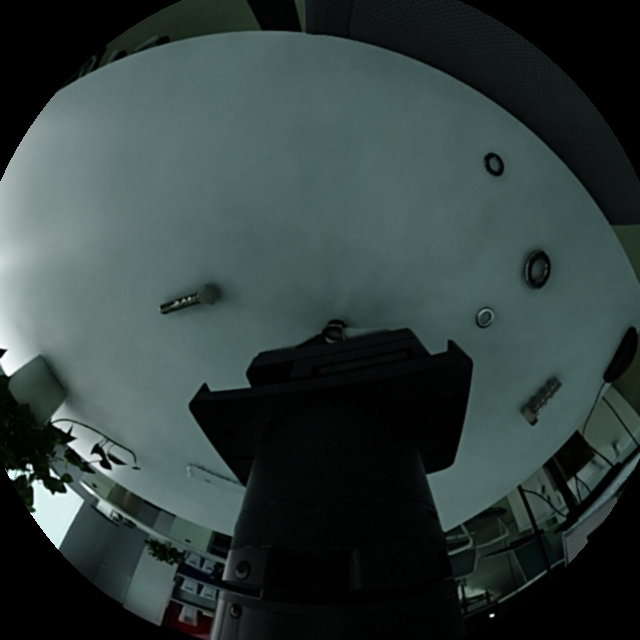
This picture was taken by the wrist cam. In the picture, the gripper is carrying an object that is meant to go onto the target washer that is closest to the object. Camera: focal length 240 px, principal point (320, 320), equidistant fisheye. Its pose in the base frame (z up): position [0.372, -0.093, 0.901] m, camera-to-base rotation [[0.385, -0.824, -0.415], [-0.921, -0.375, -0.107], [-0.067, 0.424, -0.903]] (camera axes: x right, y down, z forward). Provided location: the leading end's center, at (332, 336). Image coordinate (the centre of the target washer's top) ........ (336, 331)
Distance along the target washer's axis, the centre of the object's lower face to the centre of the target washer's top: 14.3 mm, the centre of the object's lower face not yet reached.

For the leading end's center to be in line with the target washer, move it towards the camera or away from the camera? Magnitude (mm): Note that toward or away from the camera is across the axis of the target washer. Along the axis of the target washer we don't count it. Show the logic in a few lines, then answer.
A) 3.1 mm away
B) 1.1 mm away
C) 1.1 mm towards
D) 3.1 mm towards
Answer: Leading end at (332, 336), target washer at (336, 331)
Gap along the axis ≈ 14.3 mm
Pushed straight on, it lands at (333, 327)
Its miss has a component of 3.5 px towards the camera
Scale that way ≈ 1.14 px/mm
Offset = 3.5 / 1.14 = 3.1 mm
Final answer: A
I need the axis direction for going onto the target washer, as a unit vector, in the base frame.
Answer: [0.00, 0.00, -1.00]
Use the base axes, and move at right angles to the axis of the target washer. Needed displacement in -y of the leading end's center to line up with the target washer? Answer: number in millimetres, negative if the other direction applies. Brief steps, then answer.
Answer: Move right ≈ 2.4 mm, along [0.39, -0.92, 0.00]
Move away from the camera ≈ 3.1 mm, along [-0.92, -0.39, 0.00]
y: 2.4 × -0.92 + 3.1 × -0.39 = -3.4 mm
Final answer: +3.4
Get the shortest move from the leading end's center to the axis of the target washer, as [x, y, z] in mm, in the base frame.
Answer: [-1.9, -3.4, 0.0]
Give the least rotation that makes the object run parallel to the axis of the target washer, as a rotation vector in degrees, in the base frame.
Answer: [-2, -2, 0]
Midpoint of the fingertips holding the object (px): (333, 338)
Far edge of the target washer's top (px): (335, 342)
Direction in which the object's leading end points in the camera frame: [0.02, -0.41, 0.91]
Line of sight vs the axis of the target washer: 28 deg
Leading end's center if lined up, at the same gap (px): (336, 340)
